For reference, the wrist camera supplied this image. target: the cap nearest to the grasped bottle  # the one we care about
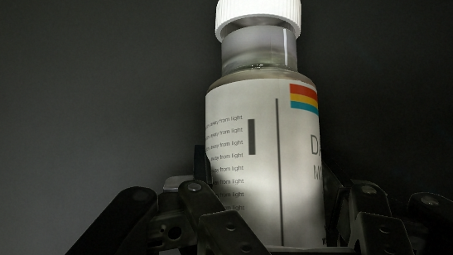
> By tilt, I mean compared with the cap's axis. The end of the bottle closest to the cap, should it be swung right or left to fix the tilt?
It should be swung right.

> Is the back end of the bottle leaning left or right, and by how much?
Right, 3°

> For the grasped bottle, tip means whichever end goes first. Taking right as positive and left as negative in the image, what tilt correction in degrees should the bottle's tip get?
3°

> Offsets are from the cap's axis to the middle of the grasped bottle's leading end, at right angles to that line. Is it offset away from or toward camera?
Away
